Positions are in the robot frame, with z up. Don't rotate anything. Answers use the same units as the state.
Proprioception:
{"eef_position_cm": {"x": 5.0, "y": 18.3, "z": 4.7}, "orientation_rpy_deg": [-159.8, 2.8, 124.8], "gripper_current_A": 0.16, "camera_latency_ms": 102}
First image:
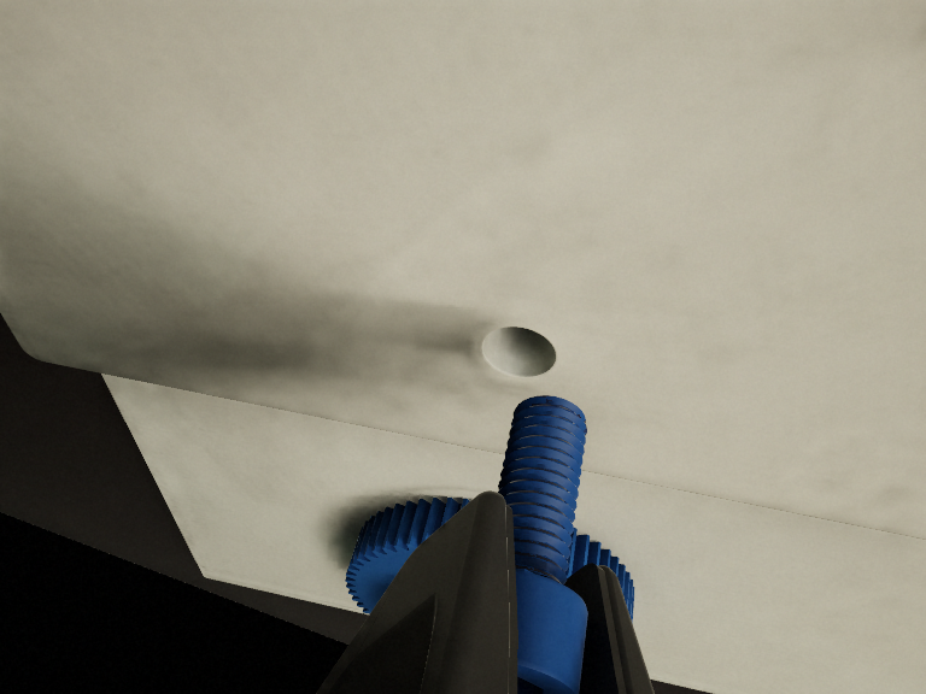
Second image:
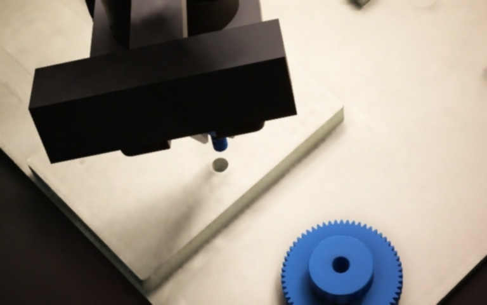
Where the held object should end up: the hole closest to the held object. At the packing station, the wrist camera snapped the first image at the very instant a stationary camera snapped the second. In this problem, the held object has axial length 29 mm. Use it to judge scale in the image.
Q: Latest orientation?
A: [-159.8, 2.8, 124.8]
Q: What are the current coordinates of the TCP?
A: {"x": 5.0, "y": 18.3, "z": 4.7}
